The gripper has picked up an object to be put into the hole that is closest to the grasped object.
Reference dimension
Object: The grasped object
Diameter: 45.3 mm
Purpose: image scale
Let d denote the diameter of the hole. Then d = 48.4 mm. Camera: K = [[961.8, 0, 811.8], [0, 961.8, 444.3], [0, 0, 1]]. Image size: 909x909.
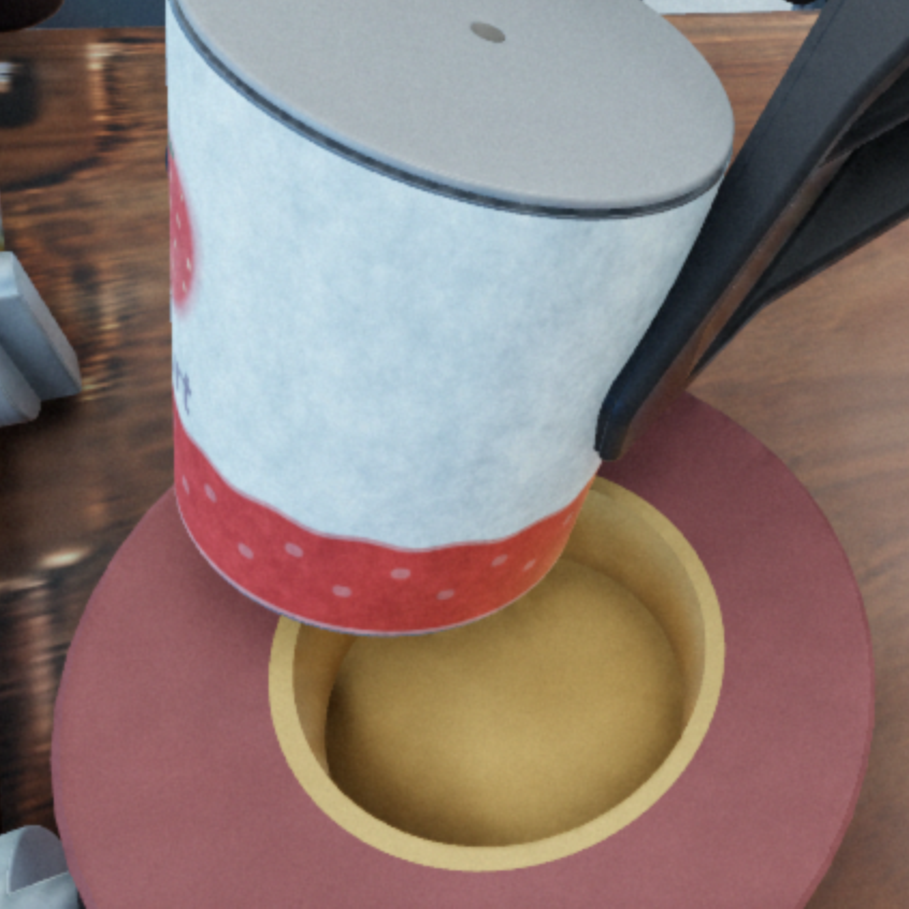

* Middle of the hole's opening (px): (511, 640)
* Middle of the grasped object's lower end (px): (392, 481)
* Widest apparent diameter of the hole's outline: 417 px
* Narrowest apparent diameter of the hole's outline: 365 px
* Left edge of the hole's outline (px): (292, 680)
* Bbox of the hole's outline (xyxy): [293, 476, 705, 847]
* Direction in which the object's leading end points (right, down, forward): [-0.41, 0.64, 0.64]
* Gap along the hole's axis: 6.4 mm
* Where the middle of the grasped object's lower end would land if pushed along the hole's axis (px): (397, 508)
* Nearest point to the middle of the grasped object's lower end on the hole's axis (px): (511, 618)
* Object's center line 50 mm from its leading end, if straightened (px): (327, 164)

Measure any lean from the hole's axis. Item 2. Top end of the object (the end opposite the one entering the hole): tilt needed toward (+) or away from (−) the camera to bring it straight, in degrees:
5°

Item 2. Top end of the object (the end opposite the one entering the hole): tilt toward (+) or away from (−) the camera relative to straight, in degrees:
-5°

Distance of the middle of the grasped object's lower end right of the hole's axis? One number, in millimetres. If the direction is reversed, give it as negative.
-11.5

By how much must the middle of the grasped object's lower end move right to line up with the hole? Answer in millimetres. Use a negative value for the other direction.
11.5

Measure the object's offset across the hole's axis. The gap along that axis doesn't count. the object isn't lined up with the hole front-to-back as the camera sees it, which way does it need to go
forward, toward the camera

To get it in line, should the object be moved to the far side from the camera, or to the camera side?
To the camera side, 21.2 mm.

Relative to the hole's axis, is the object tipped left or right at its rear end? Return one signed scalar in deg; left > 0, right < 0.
-13

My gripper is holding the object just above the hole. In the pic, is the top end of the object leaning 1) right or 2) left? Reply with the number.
1
